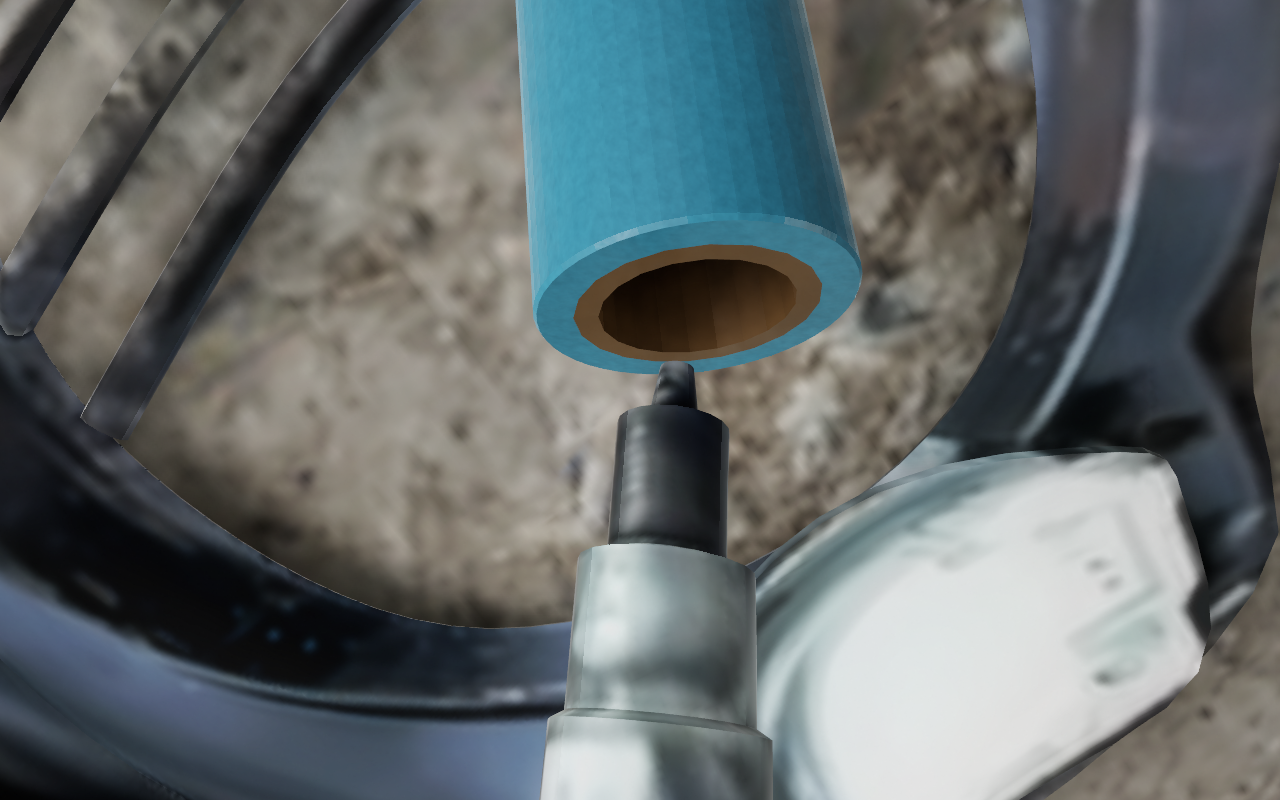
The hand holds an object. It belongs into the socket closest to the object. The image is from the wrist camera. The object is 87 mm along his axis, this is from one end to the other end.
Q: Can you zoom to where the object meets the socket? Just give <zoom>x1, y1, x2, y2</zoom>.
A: <zoom>320, 20, 1100, 800</zoom>
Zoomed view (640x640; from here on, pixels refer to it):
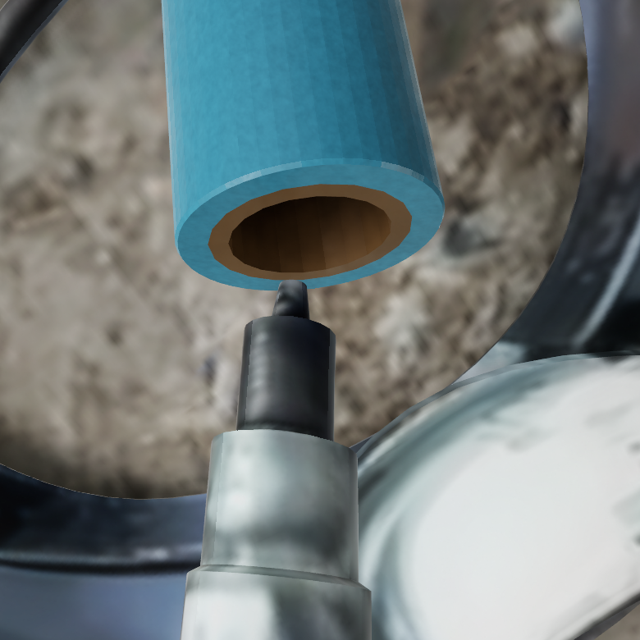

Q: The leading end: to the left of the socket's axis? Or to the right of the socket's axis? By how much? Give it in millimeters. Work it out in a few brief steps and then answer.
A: Leading end at (292, 285), socket at (309, 238)
Gap along the axis ≈ 5.5 mm
Pushed straight in, it lands at (288, 250)
Its miss has a component of 22.4 px to the left
Scale that way ≈ 7.08 px/mm
Offset = 22.4 / 7.08 = 3.2 mm
Answer: 3.2 mm left

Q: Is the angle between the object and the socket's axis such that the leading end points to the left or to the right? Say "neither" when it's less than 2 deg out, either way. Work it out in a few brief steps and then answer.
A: Leading end at (292, 285)
30 mm back along its center line: (283, 503)
If it were straight, that would be at (319, 505)
The difference has a component of 35.1 px to the left
At about 8.08 px/mm, that's 35.1 / 8.08 = 4.3 mm
Its rear end leans asin(4.3 / 30) = 8° that way, so its leading end points to the right
Answer: right

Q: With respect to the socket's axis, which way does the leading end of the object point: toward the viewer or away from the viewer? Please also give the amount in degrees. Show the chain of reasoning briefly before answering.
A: If it were straight, the object would be seen about 67° from end-on
It's seen about 62° from end-on
Its rear end leans 67 - 62 = 5° toward the viewer, so its leading end points away from the viewer
Answer: 5 deg away

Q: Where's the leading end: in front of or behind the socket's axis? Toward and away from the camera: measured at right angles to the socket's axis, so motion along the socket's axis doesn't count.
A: behind

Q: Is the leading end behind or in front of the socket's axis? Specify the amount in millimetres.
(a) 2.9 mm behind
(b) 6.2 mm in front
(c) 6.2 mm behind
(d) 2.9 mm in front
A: a
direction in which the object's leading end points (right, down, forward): [0.06, -0.90, 0.43]
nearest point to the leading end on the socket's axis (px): (314, 274)
